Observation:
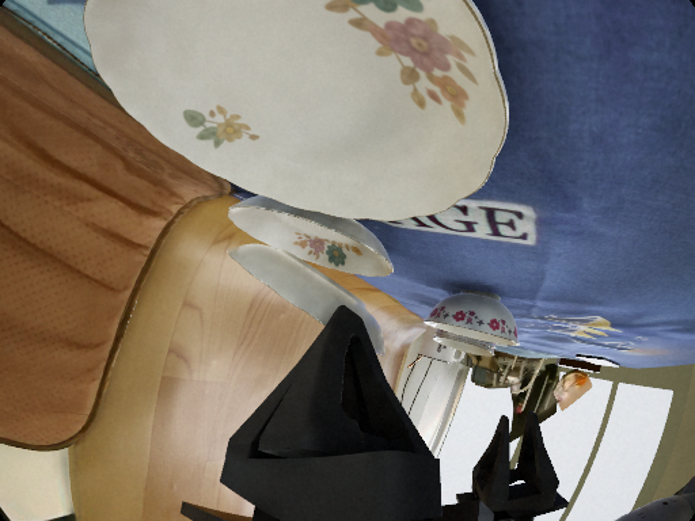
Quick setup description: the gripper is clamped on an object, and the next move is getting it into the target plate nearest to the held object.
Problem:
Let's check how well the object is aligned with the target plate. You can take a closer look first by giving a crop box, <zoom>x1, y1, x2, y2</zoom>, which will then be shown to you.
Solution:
<zoom>150, 110, 540, 500</zoom>
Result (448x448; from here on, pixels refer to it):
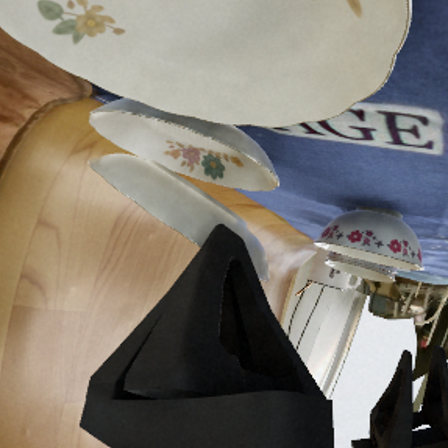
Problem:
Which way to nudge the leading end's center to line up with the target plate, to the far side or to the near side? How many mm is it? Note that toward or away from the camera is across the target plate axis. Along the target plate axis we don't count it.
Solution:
Unclear from this view: probably between 3.0 mm to the near side and 15.0 mm to the far side. A closer look or another angle would help.
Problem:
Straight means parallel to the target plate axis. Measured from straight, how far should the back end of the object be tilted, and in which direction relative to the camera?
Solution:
4.3°, toward the camera
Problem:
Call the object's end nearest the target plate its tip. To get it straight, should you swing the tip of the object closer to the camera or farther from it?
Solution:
farther
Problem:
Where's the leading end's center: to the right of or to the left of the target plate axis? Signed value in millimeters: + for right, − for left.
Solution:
15.2
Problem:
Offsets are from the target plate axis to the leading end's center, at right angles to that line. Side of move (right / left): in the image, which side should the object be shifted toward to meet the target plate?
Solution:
Left
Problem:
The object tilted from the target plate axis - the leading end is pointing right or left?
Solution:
Right
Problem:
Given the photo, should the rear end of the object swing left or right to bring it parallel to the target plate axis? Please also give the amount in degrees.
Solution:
14.6° right
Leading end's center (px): (198, 192)
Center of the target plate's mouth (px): (181, 156)
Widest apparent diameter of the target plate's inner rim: 194 px
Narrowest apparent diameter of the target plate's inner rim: 43 px
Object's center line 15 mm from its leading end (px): (182, 215)
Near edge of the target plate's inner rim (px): (185, 128)
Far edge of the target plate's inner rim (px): (179, 171)
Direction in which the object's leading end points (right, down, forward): [0.54, -0.82, 0.15]
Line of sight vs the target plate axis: 78.2°
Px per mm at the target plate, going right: 1.8
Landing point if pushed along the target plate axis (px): (208, 162)
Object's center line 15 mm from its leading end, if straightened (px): (189, 218)
